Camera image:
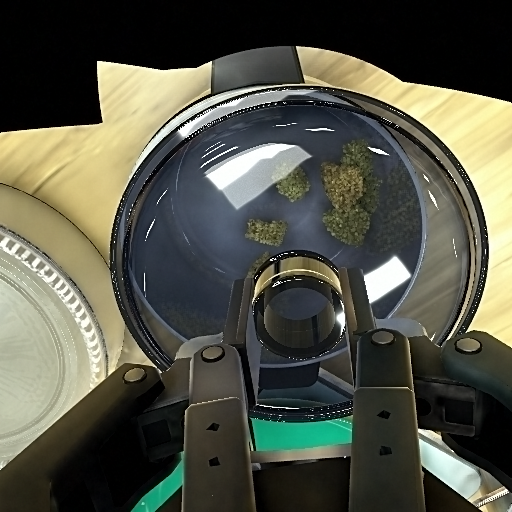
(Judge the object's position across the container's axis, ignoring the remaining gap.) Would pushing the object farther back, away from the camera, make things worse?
No
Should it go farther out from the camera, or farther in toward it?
Farther out from the camera, 7.9 mm.
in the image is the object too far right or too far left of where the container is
too far right
